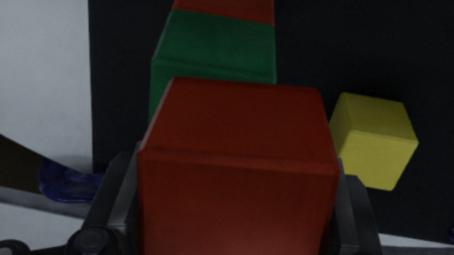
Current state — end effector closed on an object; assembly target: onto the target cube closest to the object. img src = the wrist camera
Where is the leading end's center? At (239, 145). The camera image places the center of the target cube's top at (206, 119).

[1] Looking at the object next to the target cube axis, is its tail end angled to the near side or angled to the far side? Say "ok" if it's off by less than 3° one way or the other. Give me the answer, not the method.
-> Near side

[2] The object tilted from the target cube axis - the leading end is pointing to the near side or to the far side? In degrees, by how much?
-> 9° to the far side

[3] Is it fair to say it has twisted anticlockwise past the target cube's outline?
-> Yes

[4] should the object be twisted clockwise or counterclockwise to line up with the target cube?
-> clockwise

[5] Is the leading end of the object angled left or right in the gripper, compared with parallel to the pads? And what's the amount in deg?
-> 0°

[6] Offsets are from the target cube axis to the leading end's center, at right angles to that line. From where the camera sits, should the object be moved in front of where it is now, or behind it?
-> behind

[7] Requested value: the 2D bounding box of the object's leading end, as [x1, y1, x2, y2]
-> [170, 74, 319, 206]

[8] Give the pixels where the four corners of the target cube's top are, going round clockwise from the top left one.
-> (151, 61), (275, 80), (253, 170), (147, 154)

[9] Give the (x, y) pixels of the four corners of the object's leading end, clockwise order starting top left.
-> (171, 74), (319, 86), (299, 206), (170, 195)

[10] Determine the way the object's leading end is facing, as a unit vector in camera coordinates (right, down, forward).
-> [0.06, -0.47, 0.88]

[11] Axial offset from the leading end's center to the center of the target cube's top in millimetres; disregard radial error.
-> 29 mm

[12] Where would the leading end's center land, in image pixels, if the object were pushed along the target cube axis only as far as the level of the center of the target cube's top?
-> (243, 99)
